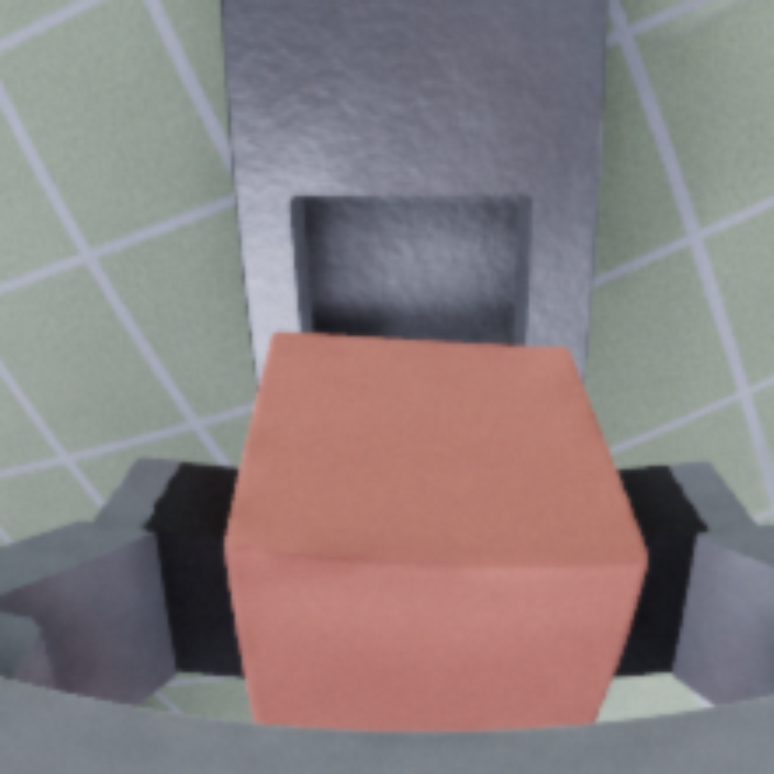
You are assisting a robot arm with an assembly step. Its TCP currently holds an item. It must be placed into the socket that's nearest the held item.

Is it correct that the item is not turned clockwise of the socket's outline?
No

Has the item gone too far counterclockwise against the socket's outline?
No

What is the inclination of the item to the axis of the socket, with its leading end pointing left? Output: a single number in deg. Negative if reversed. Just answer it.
-1

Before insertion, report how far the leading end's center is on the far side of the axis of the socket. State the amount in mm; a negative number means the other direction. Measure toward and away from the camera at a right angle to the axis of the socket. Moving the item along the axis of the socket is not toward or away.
+2

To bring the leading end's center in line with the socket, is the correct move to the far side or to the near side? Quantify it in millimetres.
Near side, 2 mm

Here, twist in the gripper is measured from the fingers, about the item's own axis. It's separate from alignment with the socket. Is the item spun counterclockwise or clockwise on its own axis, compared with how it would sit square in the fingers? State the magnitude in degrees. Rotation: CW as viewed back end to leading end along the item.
Clockwise, 2°

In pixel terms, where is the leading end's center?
(415, 456)

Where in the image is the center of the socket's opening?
(413, 303)

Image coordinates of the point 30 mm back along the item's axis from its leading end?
(418, 646)

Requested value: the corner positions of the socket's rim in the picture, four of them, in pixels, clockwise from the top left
(288, 196), (533, 192), (524, 392), (306, 397)

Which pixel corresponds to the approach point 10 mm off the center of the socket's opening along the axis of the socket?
(414, 336)

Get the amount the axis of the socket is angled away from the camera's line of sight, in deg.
30°

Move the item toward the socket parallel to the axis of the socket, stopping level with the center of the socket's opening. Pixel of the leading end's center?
(411, 313)

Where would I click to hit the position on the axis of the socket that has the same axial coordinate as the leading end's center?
(417, 444)
